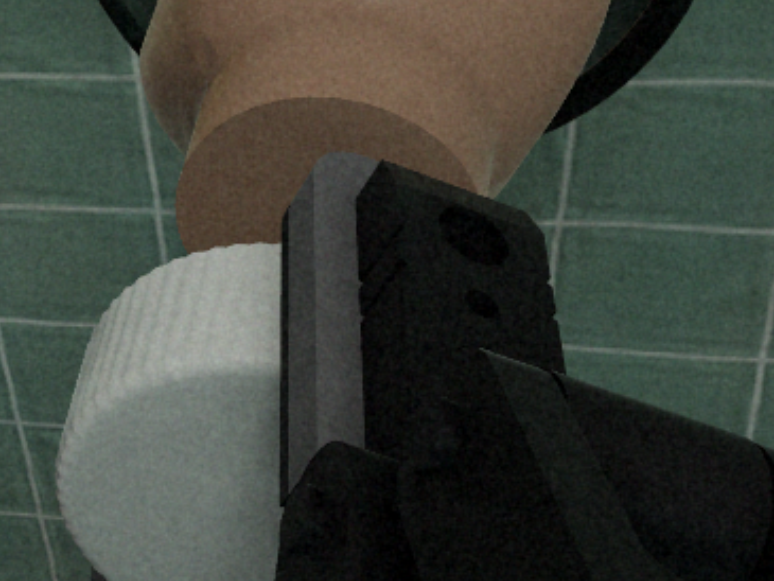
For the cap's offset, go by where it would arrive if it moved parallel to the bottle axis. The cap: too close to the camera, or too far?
Too close
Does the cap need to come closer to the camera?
No.
